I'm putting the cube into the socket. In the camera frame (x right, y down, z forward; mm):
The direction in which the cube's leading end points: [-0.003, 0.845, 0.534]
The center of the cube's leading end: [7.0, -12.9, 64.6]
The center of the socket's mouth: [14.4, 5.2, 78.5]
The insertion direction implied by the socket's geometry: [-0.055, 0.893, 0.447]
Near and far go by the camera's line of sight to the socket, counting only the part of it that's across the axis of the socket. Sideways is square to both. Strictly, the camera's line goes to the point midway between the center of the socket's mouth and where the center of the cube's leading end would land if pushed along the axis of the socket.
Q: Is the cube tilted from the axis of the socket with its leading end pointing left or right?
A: Right
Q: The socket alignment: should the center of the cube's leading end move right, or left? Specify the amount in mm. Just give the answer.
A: Right, 8 mm
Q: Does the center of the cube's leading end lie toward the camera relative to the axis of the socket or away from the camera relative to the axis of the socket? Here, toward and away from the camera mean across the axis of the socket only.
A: Toward
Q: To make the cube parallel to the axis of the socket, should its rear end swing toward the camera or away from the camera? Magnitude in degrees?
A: Away, 6°
